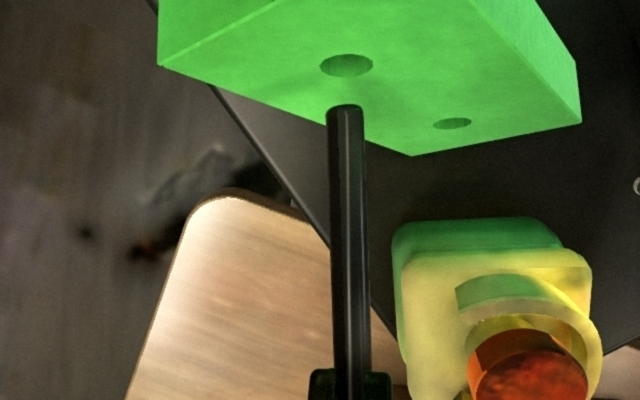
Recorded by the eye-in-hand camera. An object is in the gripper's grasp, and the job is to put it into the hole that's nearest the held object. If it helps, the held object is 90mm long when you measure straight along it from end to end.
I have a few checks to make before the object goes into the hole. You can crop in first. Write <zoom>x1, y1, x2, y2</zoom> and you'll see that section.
<zoom>150, 0, 420, 270</zoom>
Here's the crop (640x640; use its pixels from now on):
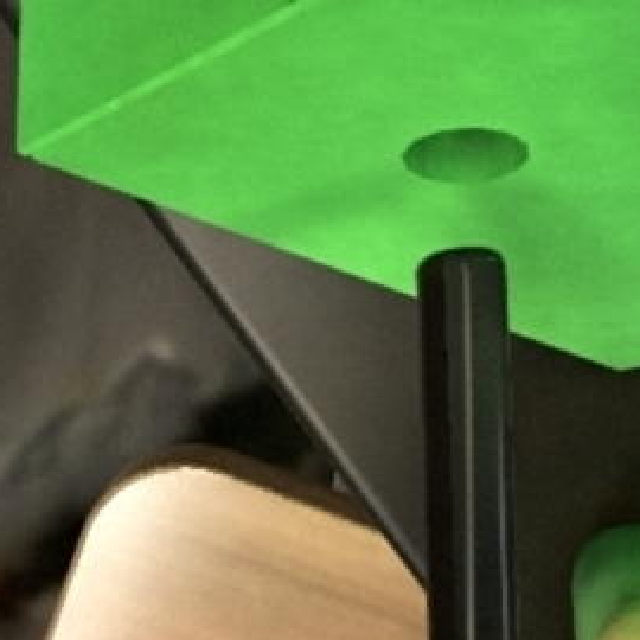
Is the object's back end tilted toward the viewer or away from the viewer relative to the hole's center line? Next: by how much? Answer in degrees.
9.2 deg away
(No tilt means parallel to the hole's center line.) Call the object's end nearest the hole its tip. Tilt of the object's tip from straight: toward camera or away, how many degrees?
Toward, 9.2°
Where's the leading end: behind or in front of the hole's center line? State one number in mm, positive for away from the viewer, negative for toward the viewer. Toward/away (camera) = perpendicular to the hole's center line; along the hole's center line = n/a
2.9
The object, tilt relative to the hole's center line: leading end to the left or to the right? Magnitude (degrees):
0.1 deg left
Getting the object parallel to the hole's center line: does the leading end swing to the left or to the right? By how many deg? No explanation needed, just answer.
0.1 deg right
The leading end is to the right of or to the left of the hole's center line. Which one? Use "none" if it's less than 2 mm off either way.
none
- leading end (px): (461, 250)
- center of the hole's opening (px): (465, 157)
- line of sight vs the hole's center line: 65.4 deg
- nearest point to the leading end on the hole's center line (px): (468, 240)
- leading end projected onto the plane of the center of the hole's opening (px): (458, 169)
